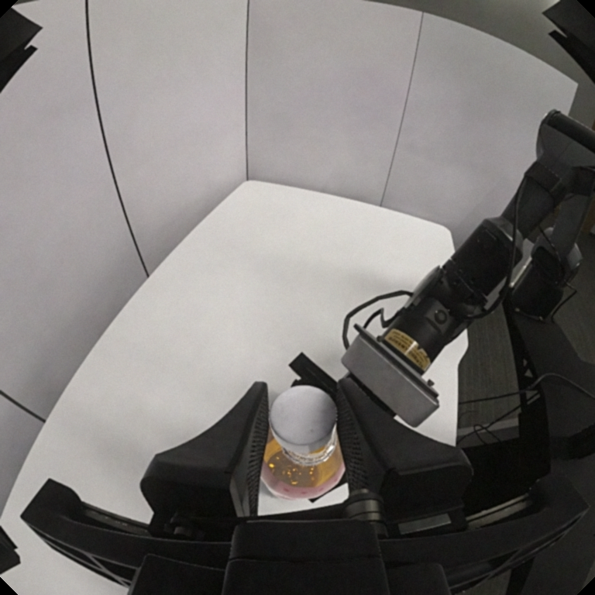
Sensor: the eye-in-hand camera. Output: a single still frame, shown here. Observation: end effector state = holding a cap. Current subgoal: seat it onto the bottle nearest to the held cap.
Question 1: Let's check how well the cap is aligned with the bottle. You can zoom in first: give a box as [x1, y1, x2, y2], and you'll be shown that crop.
[260, 360, 380, 480]
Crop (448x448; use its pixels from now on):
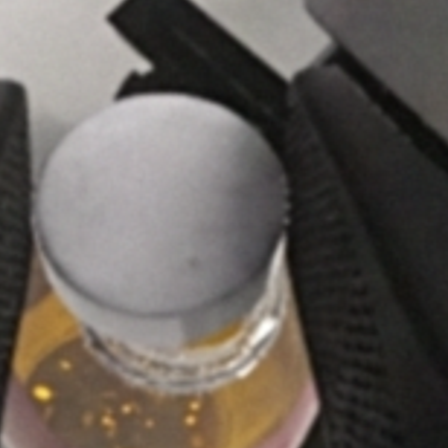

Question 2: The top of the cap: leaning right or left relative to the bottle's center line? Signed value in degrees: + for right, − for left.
-8

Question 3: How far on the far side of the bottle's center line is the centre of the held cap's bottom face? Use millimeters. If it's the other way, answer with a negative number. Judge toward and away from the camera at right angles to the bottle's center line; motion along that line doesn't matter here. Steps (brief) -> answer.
Bottom at (161, 238), bottle at (188, 270)
Gap along the axis ≈ 4.8 mm
Pushed straight on, it lands at (158, 247)
Its miss has a component of 11.6 px farther from the camera
Scale that way ≈ 7.17 px/mm
Offset = 11.6 / 7.17 = 1.6 mm
Answer: 1.6

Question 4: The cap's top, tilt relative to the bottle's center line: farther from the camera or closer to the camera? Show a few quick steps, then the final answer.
If it were straight, the cap would be seen about 17° from end-on
It's seen about 23° from end-on
Its top leans 23 - 17 = 6° farther from the camera, so its bottom points closer to the camera
Answer: Farther
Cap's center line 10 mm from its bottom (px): (160, 205)
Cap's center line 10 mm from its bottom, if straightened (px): (168, 215)
